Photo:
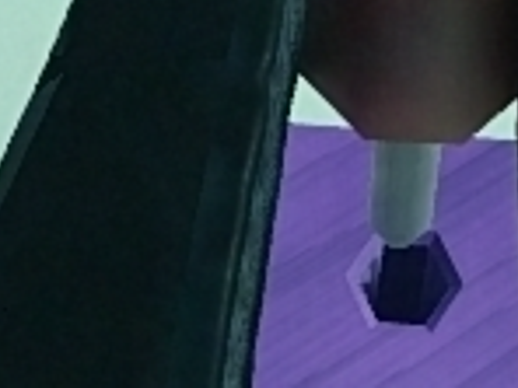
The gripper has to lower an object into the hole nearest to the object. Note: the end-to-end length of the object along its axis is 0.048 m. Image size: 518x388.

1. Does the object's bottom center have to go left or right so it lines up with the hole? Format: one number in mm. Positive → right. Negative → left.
0.9
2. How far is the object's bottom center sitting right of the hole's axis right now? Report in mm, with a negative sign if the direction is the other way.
-0.9
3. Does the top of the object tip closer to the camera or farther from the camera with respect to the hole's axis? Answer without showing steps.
Farther
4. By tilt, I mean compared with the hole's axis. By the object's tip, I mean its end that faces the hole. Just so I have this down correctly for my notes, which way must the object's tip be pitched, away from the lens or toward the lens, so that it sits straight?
Away
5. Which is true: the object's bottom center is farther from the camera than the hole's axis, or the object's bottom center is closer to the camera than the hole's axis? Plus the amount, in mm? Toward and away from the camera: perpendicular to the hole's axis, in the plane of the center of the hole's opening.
Closer, 1.8 mm
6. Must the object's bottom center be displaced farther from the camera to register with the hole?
Yes
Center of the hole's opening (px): (404, 279)
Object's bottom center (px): (397, 233)
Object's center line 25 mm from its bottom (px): (418, 36)
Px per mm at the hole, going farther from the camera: 14.2
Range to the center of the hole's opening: 16.0 cm
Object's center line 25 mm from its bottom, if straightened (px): (422, 64)
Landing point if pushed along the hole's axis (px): (388, 302)
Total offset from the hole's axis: 2.0 mm
